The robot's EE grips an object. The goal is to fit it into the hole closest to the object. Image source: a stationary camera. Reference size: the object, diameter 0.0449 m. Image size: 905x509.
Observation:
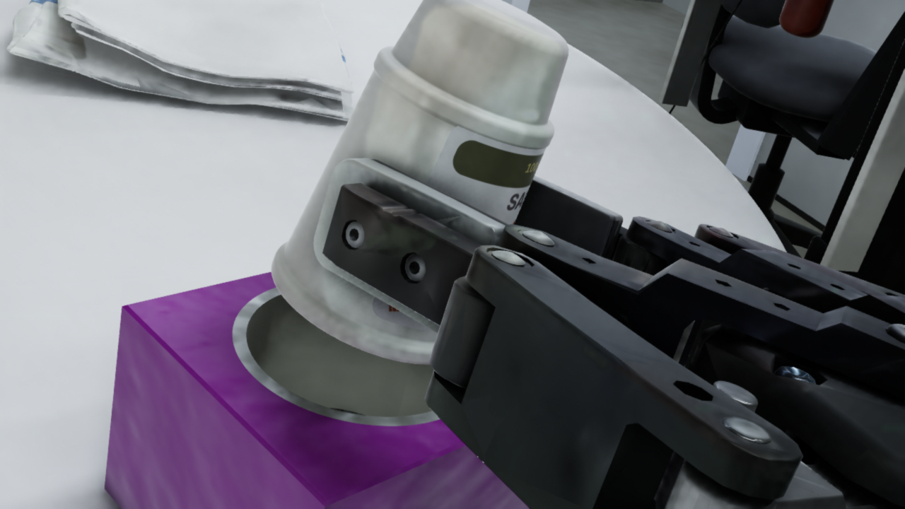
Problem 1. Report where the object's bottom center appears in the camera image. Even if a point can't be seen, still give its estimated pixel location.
[369, 307]
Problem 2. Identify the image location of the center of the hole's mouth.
[361, 345]
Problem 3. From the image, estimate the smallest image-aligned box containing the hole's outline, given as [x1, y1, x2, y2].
[246, 286, 473, 416]
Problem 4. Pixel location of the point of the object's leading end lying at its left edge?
[270, 267]
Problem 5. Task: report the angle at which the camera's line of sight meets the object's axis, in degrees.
67 degrees
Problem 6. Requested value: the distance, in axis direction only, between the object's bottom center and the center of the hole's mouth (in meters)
0.0097 m
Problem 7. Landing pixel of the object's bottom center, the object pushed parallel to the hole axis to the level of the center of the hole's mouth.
[361, 344]
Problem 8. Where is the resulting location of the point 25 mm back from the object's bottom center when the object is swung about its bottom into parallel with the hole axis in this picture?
[392, 202]
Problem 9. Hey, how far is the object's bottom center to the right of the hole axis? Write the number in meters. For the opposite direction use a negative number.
-0.0002
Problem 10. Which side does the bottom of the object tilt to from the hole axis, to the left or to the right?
left
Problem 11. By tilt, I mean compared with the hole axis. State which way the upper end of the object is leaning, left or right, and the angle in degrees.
Right, 10 degrees
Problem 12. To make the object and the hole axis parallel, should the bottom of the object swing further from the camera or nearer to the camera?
further
